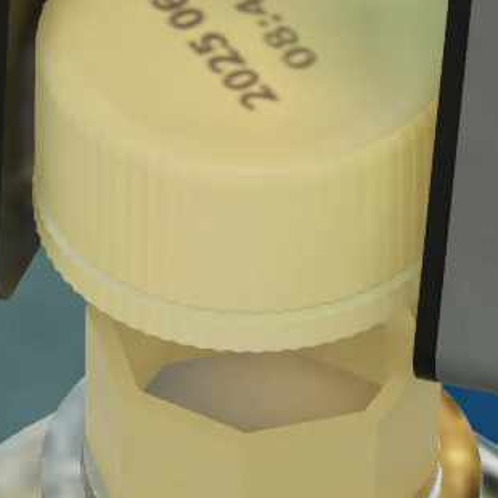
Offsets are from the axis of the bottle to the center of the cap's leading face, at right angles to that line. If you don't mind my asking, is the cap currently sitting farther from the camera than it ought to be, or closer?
farther

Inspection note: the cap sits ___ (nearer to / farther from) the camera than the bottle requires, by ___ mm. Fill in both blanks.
Farther from, 2.1 mm

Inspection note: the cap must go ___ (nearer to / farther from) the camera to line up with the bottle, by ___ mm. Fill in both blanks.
Nearer to, 2.1 mm

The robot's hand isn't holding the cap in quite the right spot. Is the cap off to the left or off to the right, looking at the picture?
It's off to the left.

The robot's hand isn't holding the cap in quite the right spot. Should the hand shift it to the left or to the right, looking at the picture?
It should shift it to the right.

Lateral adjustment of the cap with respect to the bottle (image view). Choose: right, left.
Right
